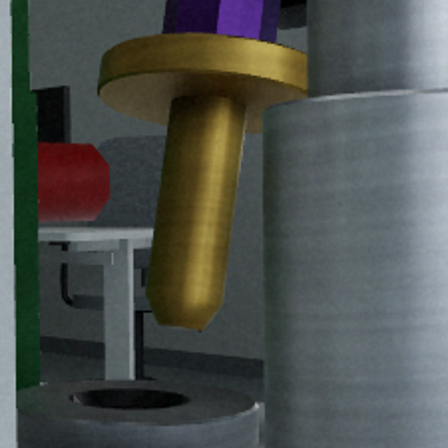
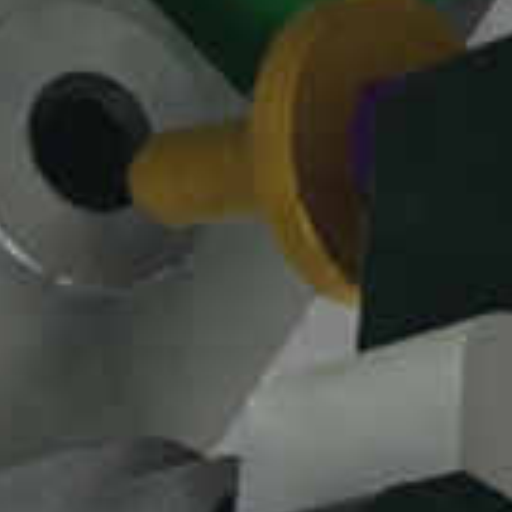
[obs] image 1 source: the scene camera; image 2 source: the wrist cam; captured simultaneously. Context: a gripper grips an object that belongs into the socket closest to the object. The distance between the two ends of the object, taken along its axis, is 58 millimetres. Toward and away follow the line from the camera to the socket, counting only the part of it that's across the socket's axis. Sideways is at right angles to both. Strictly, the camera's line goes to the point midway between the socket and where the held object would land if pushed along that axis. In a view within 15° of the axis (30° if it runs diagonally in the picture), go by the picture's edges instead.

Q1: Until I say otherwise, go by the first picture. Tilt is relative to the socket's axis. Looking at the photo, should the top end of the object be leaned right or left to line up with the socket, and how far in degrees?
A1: Left, 8°
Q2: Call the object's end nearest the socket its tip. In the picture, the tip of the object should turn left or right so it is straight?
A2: right
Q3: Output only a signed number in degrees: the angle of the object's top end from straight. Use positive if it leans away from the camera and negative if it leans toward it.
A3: 10
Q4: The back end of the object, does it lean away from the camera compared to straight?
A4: Yes
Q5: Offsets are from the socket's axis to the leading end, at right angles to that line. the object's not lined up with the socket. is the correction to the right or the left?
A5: to the left
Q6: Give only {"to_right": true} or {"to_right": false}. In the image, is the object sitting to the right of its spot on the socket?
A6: {"to_right": true}
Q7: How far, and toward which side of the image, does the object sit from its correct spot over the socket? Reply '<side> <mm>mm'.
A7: right 5.3mm
